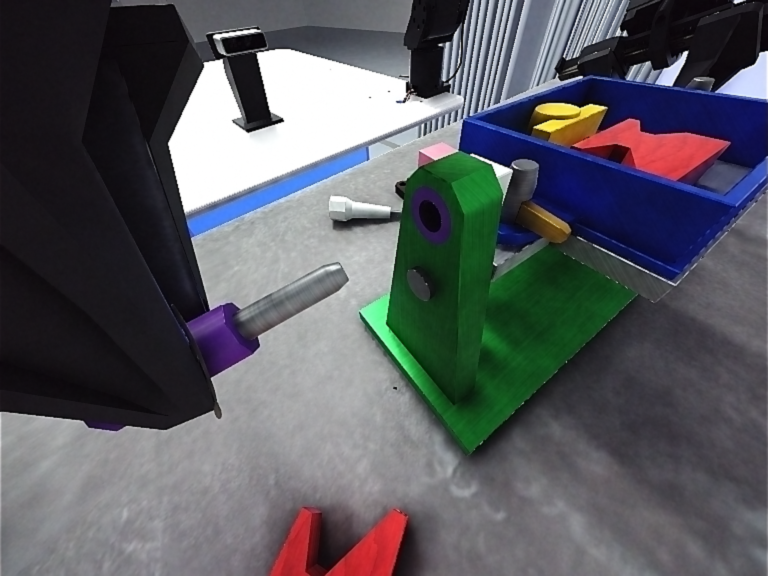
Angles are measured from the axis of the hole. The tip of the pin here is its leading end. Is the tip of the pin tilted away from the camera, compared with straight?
No

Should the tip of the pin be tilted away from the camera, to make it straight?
Yes

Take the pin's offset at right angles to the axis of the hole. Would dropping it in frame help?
No

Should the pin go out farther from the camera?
No

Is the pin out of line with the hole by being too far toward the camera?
No

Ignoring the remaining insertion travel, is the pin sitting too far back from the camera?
Yes.
